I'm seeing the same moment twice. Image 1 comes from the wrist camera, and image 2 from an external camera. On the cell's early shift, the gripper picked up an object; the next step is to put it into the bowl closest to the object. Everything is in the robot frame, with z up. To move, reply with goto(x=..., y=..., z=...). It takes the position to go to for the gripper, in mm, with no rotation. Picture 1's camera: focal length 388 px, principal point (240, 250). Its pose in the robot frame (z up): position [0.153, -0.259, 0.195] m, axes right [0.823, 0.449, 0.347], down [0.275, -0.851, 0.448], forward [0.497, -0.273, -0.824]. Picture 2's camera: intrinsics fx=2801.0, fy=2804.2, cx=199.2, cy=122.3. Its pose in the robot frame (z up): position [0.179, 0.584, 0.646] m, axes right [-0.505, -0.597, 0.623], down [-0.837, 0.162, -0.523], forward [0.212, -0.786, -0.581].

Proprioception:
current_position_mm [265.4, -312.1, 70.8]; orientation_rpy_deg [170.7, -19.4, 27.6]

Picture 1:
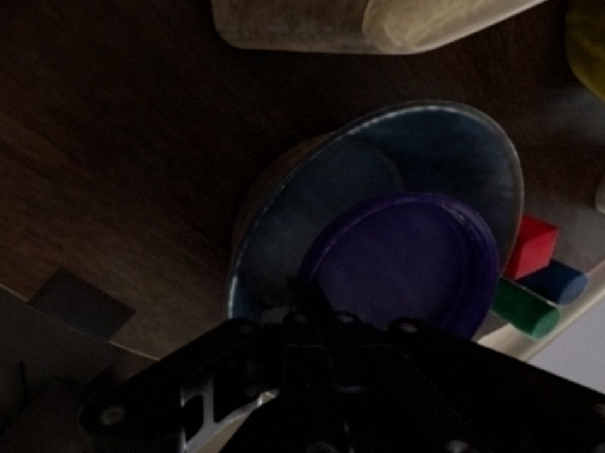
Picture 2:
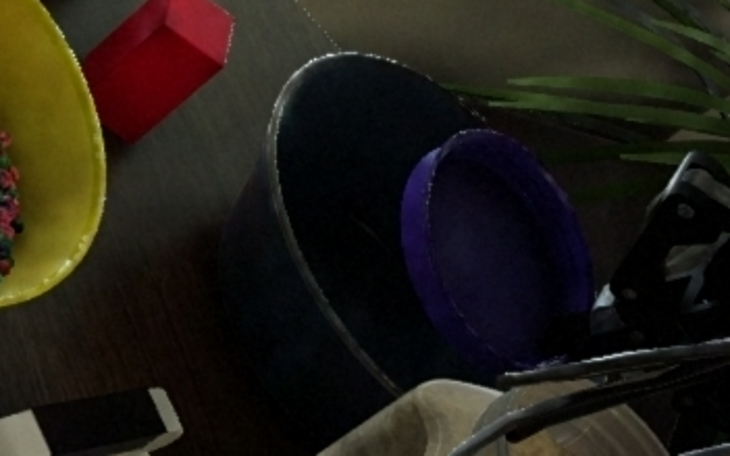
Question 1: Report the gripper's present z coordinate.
70.8 mm
